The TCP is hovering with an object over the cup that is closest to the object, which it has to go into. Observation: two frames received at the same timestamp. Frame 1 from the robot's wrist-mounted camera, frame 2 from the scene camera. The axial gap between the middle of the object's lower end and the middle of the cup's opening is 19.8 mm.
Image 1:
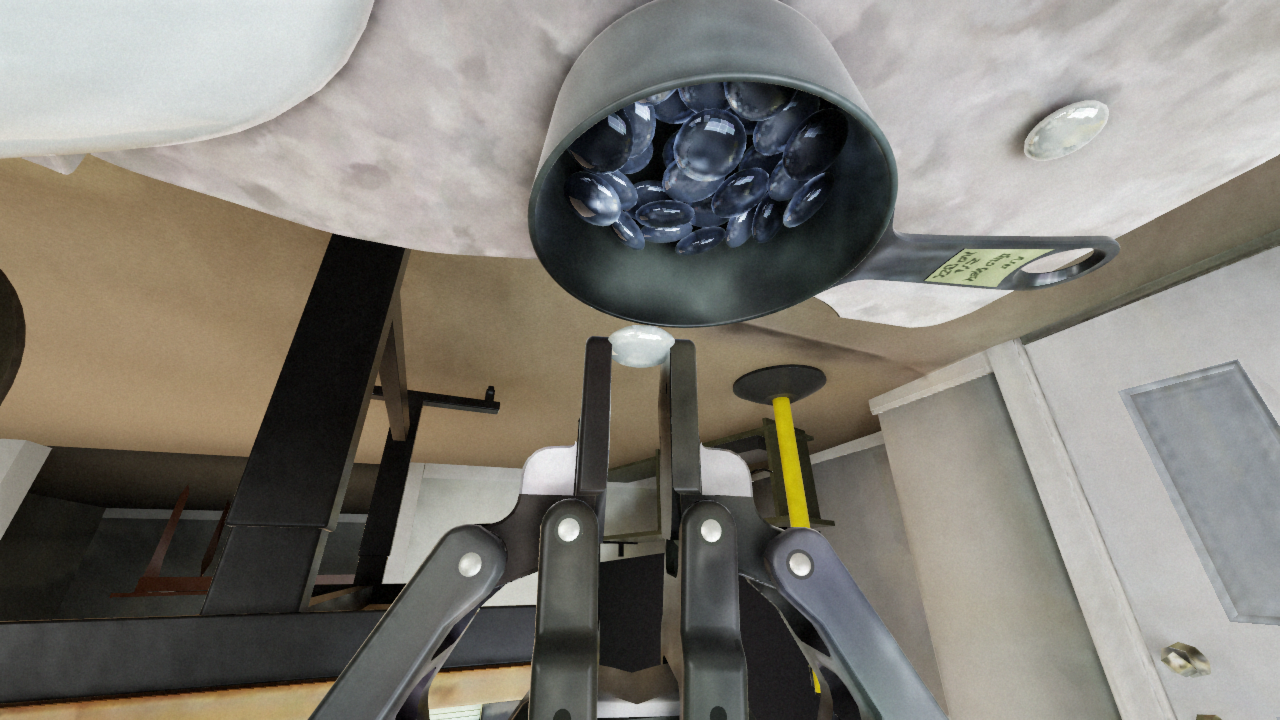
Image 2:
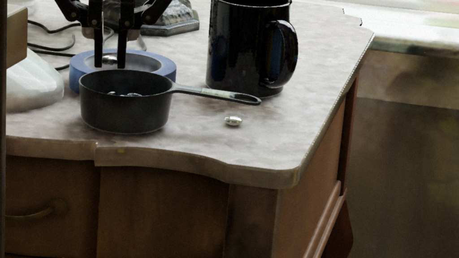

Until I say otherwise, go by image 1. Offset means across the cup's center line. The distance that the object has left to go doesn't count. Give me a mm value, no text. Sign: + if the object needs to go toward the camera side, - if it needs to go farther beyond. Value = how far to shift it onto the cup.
9
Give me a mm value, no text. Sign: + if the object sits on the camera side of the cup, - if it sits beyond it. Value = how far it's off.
-9
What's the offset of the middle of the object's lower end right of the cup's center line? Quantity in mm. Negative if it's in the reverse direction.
-17
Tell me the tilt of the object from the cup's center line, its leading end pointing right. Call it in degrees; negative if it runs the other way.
+1
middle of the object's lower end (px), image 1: [640, 333]
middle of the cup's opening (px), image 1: [704, 243]
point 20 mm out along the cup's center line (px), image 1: [711, 311]
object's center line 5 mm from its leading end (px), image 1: [640, 351]
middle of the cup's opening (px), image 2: [126, 82]
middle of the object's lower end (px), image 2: [110, 64]
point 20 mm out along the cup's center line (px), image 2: [127, 61]
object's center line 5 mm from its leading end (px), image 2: [110, 59]
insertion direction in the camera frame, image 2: [-0.08, 0.95, 0.32]
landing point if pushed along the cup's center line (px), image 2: [109, 85]
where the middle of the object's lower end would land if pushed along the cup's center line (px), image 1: [639, 270]
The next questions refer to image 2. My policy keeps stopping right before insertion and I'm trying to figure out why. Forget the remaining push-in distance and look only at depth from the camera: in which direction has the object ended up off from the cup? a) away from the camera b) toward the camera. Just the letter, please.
b
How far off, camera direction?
12 mm too close to the camera.
